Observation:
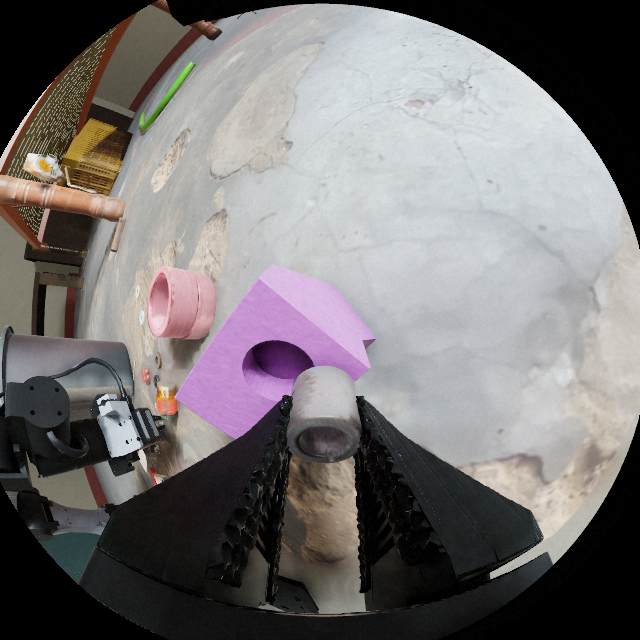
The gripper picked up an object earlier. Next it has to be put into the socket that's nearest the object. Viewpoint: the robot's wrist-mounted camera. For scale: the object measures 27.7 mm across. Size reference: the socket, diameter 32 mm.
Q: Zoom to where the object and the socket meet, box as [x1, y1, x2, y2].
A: [210, 260, 480, 530]
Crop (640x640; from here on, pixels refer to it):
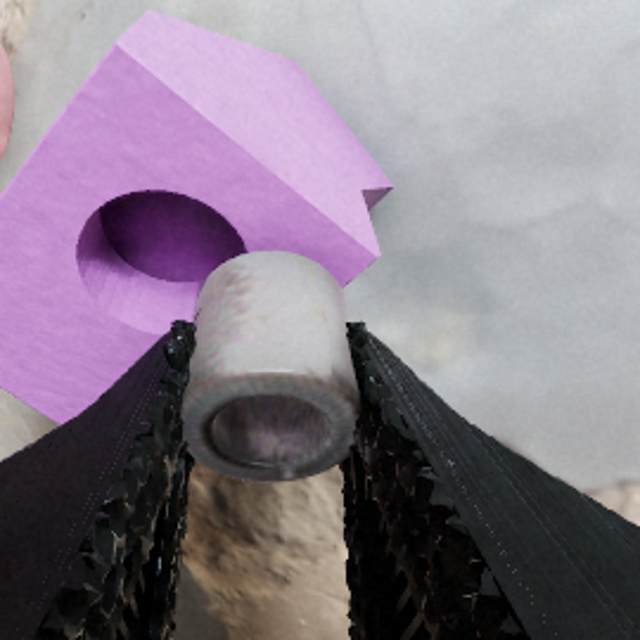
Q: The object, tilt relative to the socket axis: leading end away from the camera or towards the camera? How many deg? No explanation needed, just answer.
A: Towards, 1°
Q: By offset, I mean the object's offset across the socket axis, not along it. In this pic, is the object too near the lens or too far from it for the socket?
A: Too far
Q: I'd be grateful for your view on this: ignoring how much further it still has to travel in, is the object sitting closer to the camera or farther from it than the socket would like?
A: farther
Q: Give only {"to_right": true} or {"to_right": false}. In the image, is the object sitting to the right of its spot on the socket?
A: {"to_right": true}
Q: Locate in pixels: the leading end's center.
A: [270, 310]
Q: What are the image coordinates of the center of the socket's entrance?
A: [161, 268]
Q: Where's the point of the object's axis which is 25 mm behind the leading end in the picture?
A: [270, 413]
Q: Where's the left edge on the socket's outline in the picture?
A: [76, 255]
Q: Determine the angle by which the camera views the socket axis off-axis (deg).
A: 36°
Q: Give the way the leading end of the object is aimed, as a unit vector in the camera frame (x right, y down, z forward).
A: [0.01, -0.40, 0.92]
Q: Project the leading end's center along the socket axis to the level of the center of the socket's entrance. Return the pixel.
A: [270, 306]
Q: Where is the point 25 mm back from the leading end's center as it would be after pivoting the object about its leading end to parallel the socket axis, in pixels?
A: [271, 411]
